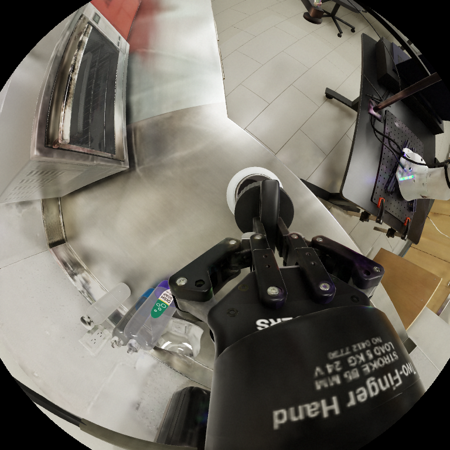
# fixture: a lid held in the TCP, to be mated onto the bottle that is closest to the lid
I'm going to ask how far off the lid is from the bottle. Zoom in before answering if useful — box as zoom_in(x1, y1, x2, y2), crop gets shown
zoom_in(200, 140, 310, 250)
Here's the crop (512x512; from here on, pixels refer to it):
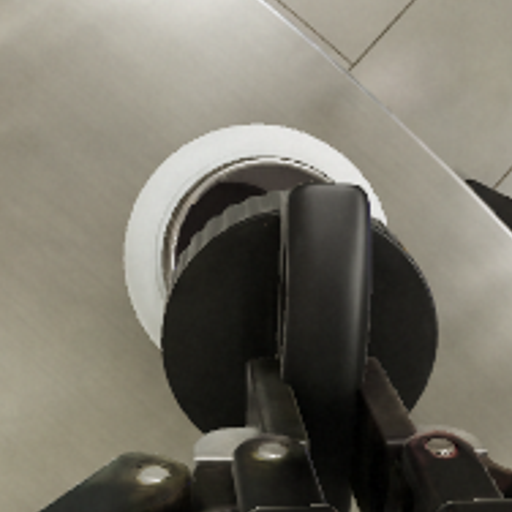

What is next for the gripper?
Tilt the lid's rear end 15.5 degrees up in the image, pivoting on its leading end. Move the lid 4.4 mm left and 14.5 mm up in the image. Then push it straight on.

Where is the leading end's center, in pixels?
(294, 317)

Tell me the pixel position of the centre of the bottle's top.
(270, 260)

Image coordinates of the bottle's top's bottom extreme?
(268, 363)

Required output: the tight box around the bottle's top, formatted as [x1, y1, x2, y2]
[166, 157, 370, 362]

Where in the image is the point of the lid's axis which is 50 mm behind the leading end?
(315, 400)

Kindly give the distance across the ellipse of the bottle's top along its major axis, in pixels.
205 px

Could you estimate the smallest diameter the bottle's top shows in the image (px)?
201 px

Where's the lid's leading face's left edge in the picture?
(163, 314)

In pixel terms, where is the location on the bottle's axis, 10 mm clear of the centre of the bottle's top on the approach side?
(274, 261)

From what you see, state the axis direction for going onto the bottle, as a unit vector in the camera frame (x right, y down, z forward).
[0.08, -0.17, 0.98]

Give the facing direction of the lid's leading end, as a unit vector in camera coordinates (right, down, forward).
[0.11, -0.43, 0.90]

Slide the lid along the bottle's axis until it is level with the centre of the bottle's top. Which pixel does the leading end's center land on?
(284, 311)

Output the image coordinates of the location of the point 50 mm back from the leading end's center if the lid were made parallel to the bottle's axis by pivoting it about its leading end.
(325, 337)
